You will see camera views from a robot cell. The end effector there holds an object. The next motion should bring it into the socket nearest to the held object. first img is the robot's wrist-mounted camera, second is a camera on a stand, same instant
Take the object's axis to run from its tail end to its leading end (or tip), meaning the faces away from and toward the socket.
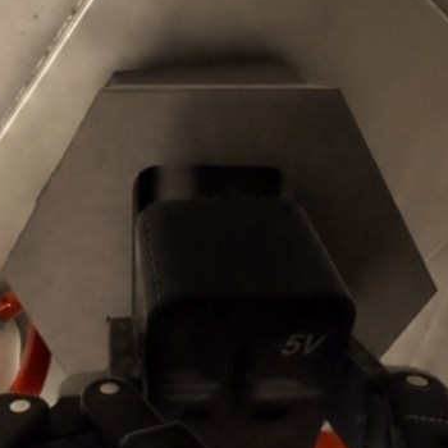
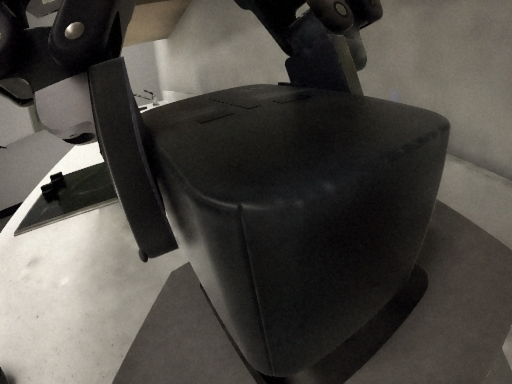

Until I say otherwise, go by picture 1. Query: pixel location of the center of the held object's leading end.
(211, 299)
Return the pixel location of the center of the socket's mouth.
(207, 281)
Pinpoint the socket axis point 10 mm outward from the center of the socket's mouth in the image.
(208, 291)
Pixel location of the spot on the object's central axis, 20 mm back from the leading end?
(222, 347)
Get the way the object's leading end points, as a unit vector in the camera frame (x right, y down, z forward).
[-0.01, -0.58, 0.81]
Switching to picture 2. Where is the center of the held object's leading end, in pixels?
(268, 239)
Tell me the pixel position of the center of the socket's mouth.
(288, 283)
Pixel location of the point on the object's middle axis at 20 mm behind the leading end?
(261, 181)
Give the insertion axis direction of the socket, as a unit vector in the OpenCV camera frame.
[0.41, 0.87, 0.26]
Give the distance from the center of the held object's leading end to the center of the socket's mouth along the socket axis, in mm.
17.7
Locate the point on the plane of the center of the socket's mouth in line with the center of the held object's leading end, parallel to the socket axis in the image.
(289, 281)
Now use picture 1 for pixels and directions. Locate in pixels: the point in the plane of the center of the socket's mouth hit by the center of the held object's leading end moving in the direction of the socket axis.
(209, 279)
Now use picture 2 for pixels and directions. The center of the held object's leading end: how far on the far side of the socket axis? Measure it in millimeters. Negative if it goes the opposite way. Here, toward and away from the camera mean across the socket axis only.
+0.6
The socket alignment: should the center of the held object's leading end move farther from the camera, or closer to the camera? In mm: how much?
0.6 mm closer
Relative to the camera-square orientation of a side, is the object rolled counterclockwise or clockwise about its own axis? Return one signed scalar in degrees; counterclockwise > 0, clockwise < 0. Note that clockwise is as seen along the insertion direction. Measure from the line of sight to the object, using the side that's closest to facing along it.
+28.1
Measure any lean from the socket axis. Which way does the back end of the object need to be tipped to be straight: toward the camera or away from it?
The back end needs to be tipped away from the camera.
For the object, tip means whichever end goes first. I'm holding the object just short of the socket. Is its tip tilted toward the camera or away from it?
Away from the camera.
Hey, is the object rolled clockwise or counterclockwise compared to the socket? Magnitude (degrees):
0.2° clockwise
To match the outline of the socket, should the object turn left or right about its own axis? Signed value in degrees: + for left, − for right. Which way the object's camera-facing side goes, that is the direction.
-0.2
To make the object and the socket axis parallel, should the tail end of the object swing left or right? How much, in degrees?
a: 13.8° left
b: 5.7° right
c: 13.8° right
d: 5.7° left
a
